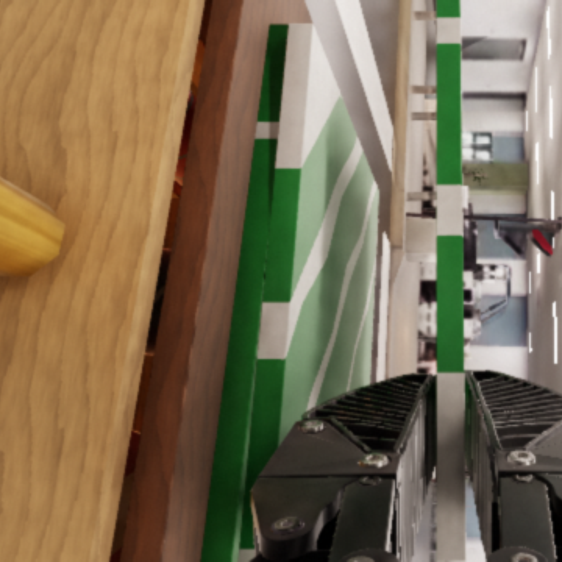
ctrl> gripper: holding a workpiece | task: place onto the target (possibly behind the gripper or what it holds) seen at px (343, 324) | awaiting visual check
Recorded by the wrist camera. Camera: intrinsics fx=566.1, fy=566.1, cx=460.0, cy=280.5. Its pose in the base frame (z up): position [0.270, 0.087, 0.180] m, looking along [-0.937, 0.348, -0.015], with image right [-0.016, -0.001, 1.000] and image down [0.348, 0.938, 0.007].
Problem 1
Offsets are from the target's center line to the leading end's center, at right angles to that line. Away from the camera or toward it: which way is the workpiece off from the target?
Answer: away

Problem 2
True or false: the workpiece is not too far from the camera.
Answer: False

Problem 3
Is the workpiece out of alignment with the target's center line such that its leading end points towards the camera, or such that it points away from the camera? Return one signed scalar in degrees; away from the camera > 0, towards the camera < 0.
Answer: -1

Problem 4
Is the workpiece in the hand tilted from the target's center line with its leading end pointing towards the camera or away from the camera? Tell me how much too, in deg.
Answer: towards, 1°

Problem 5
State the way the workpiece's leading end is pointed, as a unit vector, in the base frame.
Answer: [0.02, 0.01, -1.00]

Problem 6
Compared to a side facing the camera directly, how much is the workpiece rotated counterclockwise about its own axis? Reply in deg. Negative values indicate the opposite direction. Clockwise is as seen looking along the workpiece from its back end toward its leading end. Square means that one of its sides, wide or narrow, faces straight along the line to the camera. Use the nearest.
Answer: -10

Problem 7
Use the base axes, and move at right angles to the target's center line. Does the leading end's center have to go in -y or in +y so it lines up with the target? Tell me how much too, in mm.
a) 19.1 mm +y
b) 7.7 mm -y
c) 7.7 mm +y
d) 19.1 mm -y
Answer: c

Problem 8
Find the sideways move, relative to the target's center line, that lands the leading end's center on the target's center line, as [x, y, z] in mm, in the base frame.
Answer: [11.9, 7.7, 0.0]

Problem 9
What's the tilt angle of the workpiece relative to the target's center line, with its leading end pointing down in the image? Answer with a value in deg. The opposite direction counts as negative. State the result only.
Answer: 1

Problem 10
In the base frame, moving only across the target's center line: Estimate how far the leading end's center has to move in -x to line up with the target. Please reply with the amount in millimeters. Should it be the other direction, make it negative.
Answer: -11.9

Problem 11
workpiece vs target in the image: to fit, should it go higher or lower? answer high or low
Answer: low

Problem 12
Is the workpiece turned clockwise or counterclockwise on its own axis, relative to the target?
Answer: counterclockwise

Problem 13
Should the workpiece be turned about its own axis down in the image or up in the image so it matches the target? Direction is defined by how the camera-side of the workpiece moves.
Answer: up
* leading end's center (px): (442,292)
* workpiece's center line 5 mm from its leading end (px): (456,292)
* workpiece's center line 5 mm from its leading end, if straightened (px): (456,292)
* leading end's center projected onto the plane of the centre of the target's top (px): (348,291)
